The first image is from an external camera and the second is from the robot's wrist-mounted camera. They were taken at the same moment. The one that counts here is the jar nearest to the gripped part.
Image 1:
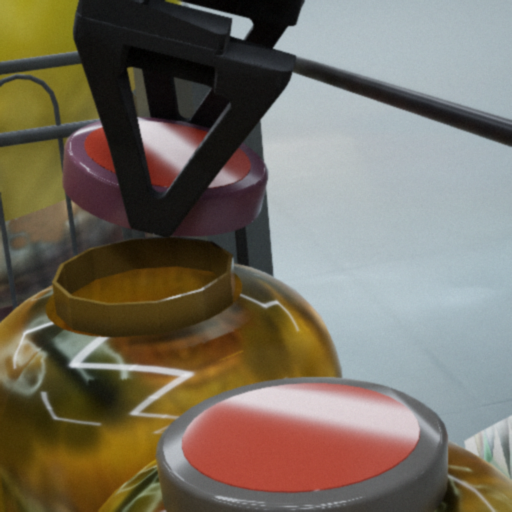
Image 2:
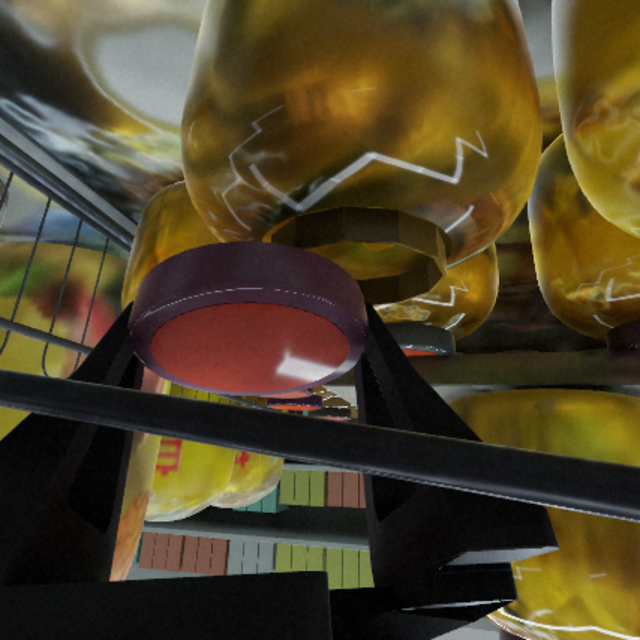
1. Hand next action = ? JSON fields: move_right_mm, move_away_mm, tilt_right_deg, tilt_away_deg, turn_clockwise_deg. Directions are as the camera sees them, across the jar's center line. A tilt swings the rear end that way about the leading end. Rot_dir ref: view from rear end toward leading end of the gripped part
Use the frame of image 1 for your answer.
{"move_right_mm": -9.6, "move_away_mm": -33.5, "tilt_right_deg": -13, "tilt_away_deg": 6, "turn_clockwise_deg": 0}
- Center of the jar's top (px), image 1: [143, 268]
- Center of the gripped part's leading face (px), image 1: [162, 191]
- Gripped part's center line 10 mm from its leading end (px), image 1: [166, 166]
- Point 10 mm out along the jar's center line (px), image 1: [140, 241]
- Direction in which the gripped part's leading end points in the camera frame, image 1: [-0.16, 0.89, 0.43]
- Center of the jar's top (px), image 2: [356, 279]
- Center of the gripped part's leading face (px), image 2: [253, 313]
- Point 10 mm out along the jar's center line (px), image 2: [356, 306]
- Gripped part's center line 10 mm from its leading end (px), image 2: [252, 340]
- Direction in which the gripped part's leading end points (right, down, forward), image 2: [-0.05, -0.81, 0.58]
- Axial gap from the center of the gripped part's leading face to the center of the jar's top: 15.7 mm
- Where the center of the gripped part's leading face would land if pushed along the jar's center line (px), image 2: [257, 268]
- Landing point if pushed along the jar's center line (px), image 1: [166, 232]
